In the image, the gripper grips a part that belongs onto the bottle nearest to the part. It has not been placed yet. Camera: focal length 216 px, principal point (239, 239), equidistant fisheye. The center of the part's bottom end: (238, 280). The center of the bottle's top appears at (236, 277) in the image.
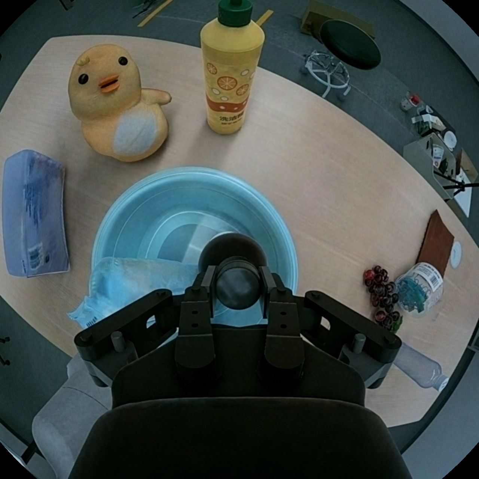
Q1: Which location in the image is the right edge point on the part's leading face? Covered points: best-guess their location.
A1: (260, 280)
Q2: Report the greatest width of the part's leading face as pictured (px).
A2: 43 px
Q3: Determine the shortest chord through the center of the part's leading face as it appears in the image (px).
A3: 41 px
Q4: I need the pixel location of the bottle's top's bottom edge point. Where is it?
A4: (236, 297)
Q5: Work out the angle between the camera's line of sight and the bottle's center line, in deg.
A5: 14°
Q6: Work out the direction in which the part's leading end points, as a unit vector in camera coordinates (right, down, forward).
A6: [0.00, -0.14, 0.99]
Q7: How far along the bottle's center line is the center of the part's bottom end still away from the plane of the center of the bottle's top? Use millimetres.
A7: Hard to tell when looking along the axis: about 0 to 17 mm. A side view would help.
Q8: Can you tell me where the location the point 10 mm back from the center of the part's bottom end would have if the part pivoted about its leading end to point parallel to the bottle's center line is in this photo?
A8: (239, 284)
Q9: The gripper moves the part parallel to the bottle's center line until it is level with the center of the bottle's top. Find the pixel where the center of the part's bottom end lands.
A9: (237, 277)
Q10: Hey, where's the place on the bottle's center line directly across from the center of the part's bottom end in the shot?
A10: (237, 280)
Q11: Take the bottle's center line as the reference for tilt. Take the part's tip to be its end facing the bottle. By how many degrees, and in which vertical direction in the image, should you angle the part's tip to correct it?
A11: 5° down
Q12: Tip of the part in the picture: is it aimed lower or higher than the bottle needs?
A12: higher
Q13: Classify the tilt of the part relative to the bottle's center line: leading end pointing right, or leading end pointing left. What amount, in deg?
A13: right, 5°
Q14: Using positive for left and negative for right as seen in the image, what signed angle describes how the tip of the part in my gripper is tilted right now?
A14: -5°
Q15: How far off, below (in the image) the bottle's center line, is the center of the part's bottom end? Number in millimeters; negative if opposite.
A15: 0
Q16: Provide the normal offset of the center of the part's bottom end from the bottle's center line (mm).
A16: 0 mm
